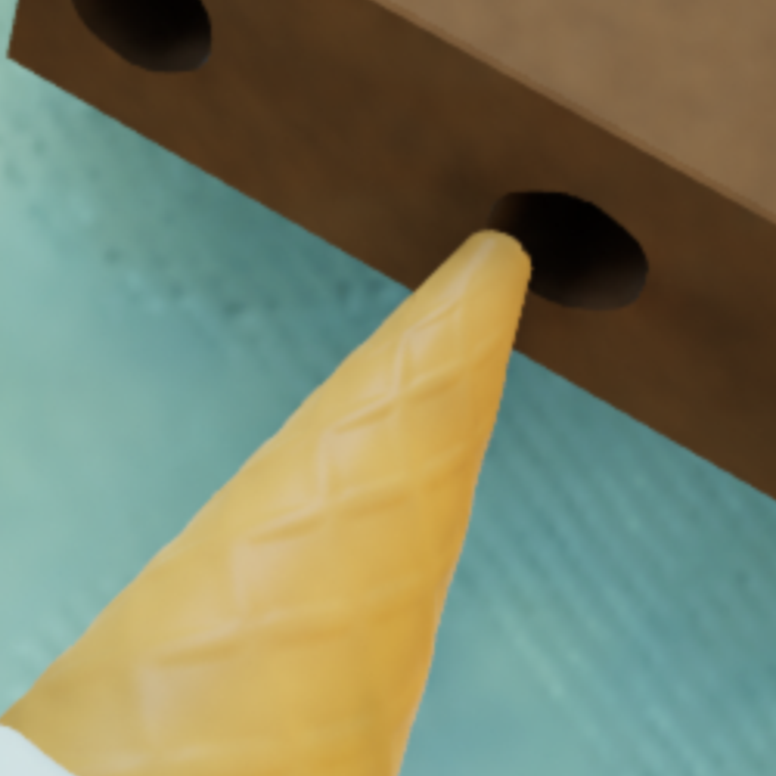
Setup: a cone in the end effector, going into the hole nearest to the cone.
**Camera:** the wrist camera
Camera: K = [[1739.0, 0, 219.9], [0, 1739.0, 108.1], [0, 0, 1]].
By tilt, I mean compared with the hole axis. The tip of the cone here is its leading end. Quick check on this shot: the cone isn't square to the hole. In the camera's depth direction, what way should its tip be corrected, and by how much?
Away from the camera, 15°
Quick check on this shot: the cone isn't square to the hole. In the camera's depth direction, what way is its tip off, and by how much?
Toward the camera, 15°
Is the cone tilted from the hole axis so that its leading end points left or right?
right
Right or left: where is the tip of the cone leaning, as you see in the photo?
right
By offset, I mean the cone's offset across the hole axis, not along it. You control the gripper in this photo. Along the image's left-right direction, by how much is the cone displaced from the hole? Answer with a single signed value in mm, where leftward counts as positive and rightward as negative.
+4.5 mm
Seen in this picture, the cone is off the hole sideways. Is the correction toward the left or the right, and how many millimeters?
Toward the right, 4.5 mm
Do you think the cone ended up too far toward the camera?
Yes
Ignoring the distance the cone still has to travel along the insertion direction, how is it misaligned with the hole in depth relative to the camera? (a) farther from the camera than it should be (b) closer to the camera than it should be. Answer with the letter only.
b
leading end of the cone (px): (508, 239)
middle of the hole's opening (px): (564, 251)
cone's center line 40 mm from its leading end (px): (258, 681)
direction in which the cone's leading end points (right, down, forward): [0.52, -0.78, 0.36]
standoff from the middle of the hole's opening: 0.0035 m
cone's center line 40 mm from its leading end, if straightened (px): (295, 658)
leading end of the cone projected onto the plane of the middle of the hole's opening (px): (524, 209)
